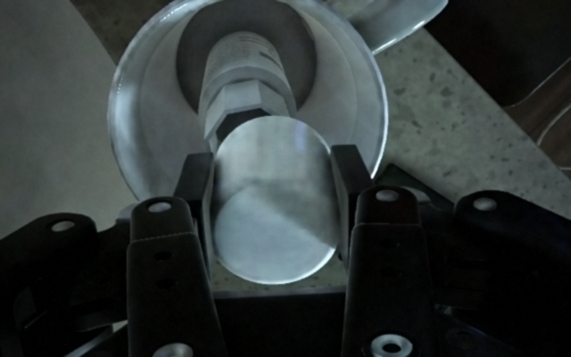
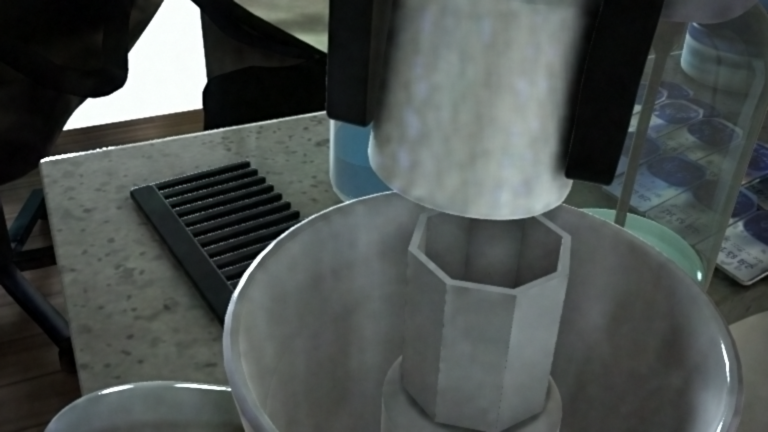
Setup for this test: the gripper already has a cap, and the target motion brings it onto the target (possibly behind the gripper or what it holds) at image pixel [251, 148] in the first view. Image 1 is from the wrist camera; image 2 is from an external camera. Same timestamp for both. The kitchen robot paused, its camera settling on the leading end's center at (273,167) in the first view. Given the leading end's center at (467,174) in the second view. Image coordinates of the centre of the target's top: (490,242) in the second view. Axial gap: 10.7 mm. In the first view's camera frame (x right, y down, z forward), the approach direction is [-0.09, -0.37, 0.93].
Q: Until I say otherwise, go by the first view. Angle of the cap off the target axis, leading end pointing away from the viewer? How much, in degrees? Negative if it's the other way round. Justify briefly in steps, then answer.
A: Leading end at (273,167)
30 mm back along its center line: (275,223)
If it were straight, that would be at (282,210)
The difference has a component of 11.9 px away from the viewer
At about 3.66 px/mm, that's 11.9 / 3.66 = 3.3 mm
Its rear end leans asin(3.3 / 30) = 6° that way, so its leading end points toward the viewer
=> -6
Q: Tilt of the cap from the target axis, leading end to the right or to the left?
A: right
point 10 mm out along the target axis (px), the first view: (252,159)
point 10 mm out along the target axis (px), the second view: (496,193)
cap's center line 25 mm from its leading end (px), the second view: (495,30)
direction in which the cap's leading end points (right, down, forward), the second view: [-0.13, 0.87, 0.47]
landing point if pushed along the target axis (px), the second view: (462,226)
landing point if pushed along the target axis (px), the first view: (271,155)
